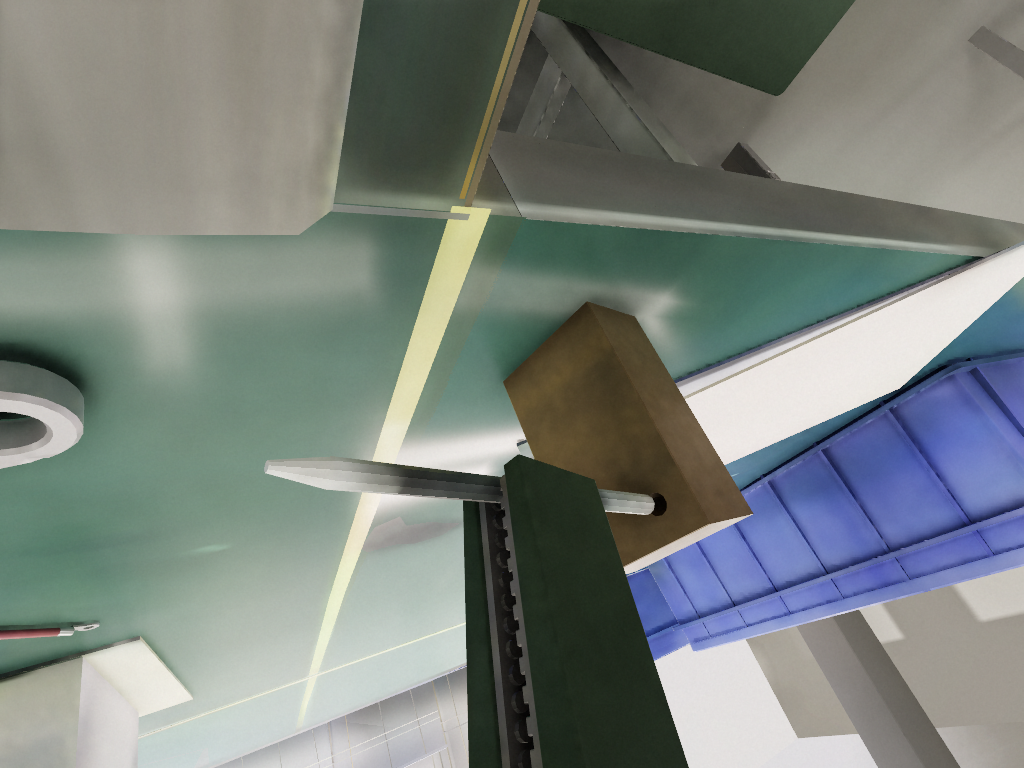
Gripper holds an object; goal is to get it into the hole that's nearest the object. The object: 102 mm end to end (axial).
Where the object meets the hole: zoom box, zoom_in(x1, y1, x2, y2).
zoom_in(600, 440, 700, 540)
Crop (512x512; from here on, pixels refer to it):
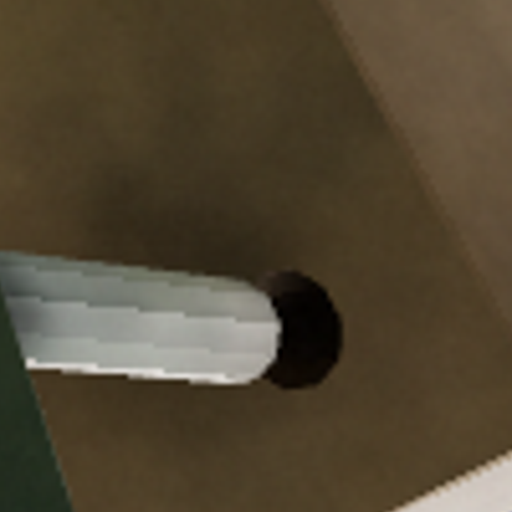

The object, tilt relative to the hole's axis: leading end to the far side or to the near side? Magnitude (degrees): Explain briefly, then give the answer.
If it were straight, the object would be seen about 32° from end-on
It's seen about 34° from end-on
Its rear end leans 34 - 32 = 2° to the far side, so its leading end points to the near side
Answer: 2 degrees to the near side

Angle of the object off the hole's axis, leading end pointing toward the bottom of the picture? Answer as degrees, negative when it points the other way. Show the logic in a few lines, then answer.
Leading end at (246, 332)
10 mm back along its center line: (137, 321)
If it were straight, that would be at (144, 347)
The difference has a component of 27.0 px toward the top of the picture
At about 19.79 px/mm, that's 27.0 / 19.79 = 1.4 mm
Its rear end leans asin(1.4 / 10) = 8° that way, so its leading end points toward the bottom of the picture
Answer: +8

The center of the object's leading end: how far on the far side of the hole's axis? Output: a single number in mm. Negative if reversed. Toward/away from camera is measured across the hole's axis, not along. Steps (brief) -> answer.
Leading end at (246, 332), hole at (288, 329)
Gap along the axis ≈ 0.7 mm
Pushed straight in, it lands at (253, 331)
Its miss has a component of 34.6 px to the far side
Scale that way ≈ 15.98 px/mm
Offset = 34.6 / 15.98 = 2.2 mm
Answer: +2.2

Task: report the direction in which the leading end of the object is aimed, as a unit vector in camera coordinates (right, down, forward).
[0.74, 0.21, 0.64]

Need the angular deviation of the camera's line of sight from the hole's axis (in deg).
31

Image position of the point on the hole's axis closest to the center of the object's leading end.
(281, 330)
